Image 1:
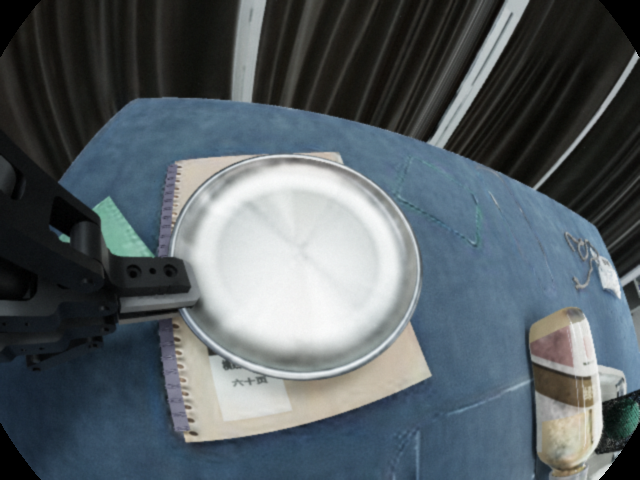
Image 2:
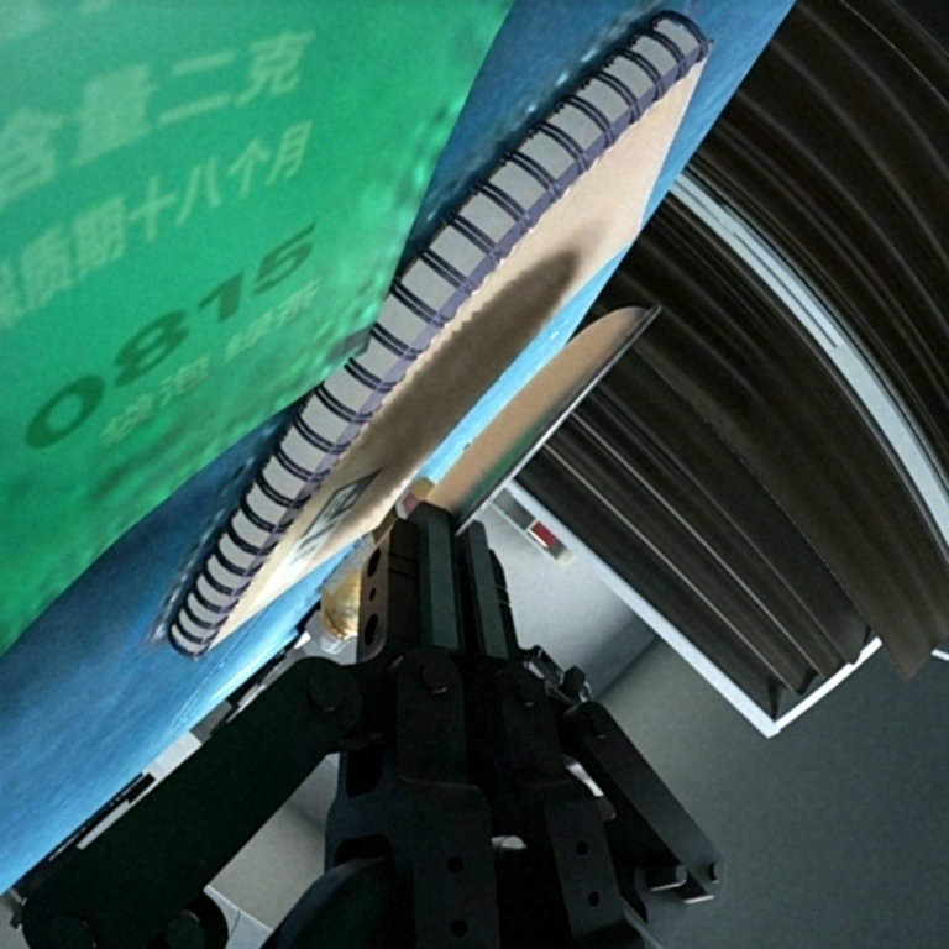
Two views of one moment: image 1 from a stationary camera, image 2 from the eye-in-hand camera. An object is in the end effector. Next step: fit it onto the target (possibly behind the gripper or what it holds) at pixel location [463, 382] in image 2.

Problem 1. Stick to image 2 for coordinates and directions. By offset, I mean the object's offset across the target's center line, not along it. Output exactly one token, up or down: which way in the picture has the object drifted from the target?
down

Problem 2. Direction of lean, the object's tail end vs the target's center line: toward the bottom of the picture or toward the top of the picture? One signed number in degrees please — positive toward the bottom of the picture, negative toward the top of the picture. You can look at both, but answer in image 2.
-1

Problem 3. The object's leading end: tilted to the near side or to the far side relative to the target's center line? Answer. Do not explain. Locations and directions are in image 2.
Far side

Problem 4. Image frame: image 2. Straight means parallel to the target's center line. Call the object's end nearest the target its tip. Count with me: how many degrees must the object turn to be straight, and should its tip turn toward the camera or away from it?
3 degrees, toward the camera.

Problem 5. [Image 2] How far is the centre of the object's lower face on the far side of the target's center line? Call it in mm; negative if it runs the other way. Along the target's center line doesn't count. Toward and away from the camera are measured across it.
+13

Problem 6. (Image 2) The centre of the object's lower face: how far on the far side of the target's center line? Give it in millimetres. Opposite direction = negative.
+13
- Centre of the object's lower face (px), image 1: (300, 251)
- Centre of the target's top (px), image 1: (274, 256)
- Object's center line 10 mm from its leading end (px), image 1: (302, 241)
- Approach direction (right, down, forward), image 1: [-0.23, 0.54, 0.81]
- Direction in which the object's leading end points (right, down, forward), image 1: [-0.17, 0.55, 0.82]
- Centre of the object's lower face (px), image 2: (494, 438)
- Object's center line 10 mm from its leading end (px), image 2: (515, 457)
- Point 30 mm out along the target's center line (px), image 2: (532, 444)
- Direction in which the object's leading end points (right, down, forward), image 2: [-0.74, -0.67, 0.06]
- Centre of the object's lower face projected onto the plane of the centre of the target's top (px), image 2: (453, 401)
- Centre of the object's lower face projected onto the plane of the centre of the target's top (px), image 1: (295, 266)
